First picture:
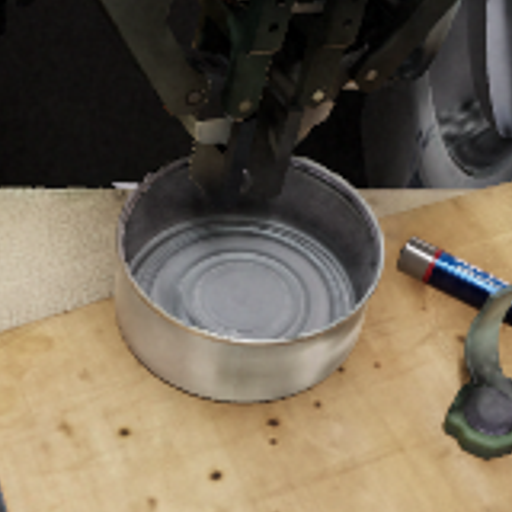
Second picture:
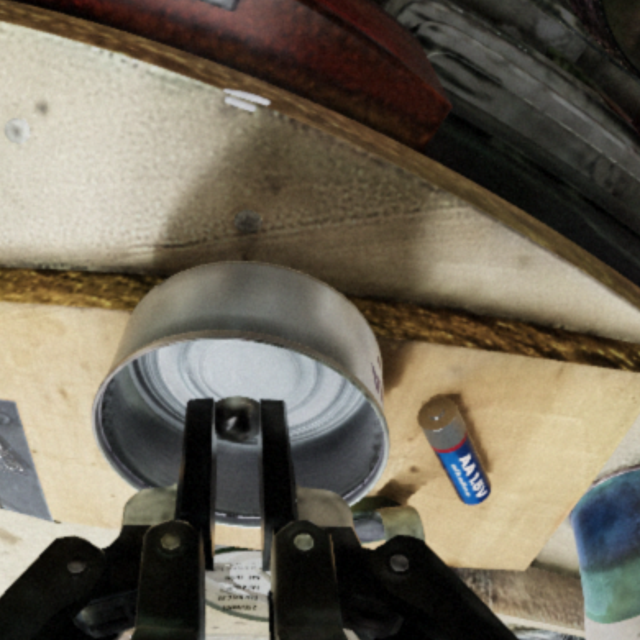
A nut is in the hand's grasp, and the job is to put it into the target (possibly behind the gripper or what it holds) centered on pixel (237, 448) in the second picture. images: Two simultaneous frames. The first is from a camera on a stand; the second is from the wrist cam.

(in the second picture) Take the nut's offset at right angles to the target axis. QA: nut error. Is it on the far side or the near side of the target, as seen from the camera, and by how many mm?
Near side, 20.8 mm
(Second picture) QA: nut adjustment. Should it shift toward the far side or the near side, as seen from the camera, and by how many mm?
Far side, 20.8 mm
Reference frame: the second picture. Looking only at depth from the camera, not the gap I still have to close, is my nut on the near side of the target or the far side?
It's on the near side.
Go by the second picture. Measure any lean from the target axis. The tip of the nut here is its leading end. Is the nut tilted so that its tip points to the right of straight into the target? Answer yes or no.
no
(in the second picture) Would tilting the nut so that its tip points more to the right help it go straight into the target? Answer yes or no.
yes
